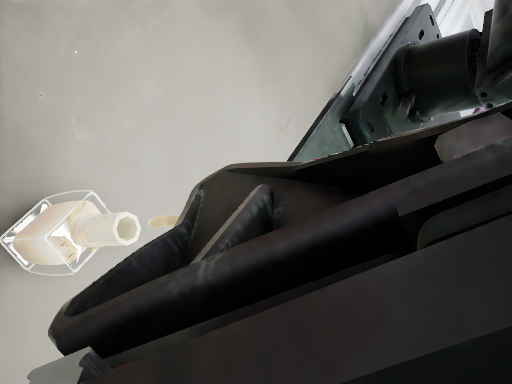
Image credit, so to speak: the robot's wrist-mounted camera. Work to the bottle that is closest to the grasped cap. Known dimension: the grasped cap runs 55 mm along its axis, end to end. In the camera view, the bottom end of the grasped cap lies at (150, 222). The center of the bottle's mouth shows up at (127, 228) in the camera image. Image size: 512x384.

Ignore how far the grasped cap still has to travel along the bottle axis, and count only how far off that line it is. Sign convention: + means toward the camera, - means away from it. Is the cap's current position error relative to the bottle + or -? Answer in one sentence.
The error is -.
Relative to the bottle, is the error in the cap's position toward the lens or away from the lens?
Away from the lens
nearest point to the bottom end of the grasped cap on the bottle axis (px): (142, 227)
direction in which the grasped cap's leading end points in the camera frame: [-0.73, 0.08, 0.68]
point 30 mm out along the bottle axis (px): (187, 225)
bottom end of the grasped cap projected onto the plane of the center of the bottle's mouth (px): (135, 223)
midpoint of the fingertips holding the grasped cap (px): (266, 192)
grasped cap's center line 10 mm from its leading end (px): (169, 220)
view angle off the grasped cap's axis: 36°
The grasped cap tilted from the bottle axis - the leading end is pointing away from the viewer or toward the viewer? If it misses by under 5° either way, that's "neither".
neither
